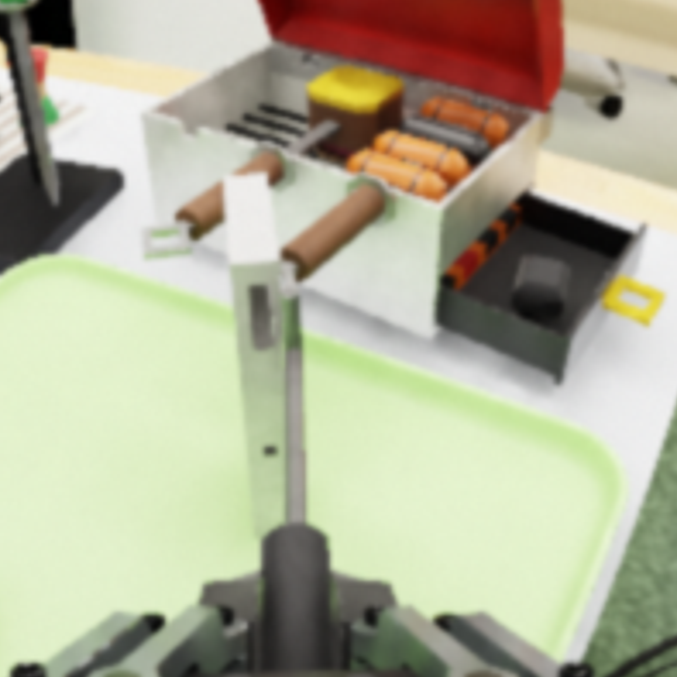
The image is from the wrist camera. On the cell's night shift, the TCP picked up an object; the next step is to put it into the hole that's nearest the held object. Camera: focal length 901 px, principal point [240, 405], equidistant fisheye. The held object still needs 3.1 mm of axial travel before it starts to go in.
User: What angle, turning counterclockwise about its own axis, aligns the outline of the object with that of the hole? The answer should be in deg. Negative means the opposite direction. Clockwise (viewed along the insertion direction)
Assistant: -2

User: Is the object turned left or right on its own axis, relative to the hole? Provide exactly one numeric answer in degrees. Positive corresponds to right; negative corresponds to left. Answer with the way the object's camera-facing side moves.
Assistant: -2

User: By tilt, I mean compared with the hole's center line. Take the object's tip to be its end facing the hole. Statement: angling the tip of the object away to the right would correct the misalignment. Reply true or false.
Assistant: false

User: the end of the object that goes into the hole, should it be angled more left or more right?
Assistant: left

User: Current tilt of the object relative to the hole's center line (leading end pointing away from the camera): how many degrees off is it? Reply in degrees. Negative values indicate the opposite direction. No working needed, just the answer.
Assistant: 5

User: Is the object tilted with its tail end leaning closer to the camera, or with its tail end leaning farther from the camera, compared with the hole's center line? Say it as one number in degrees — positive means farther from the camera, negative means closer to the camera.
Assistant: -5
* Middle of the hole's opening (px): [261, 318]
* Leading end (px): [292, 320]
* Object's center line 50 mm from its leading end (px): [293, 417]
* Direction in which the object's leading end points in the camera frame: [0.04, -0.64, 0.77]
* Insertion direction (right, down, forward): [-0.05, -0.70, 0.71]
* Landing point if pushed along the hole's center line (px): [291, 315]
